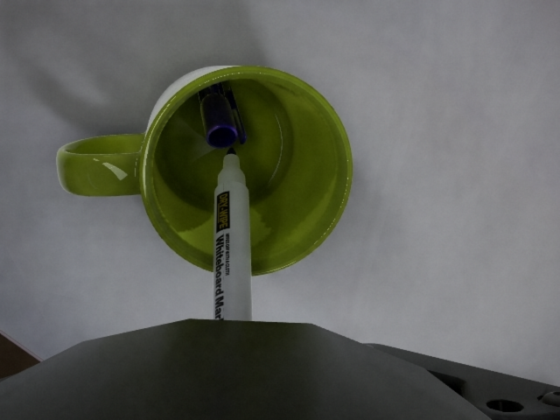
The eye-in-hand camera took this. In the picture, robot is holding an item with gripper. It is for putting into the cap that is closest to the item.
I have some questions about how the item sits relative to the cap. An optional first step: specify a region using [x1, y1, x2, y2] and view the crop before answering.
[170, 100, 270, 200]
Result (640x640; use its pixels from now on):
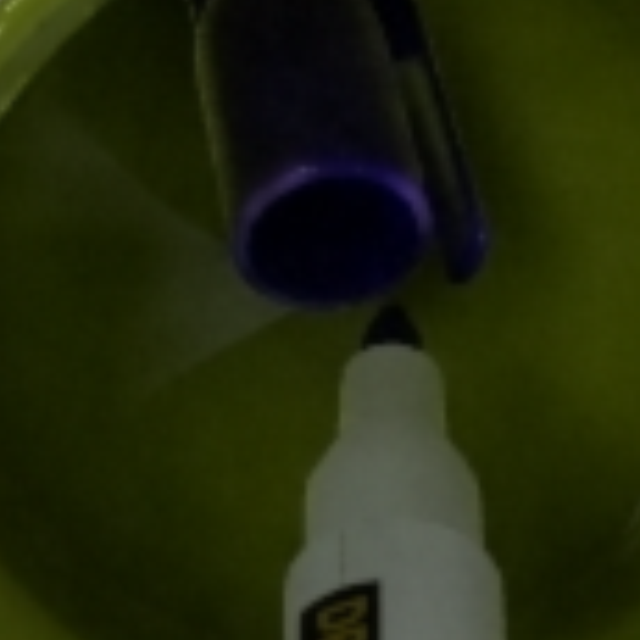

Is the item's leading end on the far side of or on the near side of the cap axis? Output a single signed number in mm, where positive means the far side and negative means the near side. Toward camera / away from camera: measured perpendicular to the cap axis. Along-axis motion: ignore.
0

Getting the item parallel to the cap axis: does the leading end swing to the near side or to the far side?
near side

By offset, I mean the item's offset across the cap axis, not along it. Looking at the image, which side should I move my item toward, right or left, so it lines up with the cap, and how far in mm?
Left, 3 mm

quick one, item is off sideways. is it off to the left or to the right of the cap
to the right

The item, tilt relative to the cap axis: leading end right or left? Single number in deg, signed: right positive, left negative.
9
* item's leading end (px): (391, 309)
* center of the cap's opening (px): (333, 240)
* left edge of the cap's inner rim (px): (247, 259)
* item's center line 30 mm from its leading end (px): (394, 608)
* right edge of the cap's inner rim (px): (418, 221)
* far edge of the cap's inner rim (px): (347, 300)
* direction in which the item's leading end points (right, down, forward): [-0.07, -0.77, 0.64]
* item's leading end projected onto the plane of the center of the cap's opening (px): (373, 235)
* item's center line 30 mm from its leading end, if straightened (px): (464, 614)
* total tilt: 10°
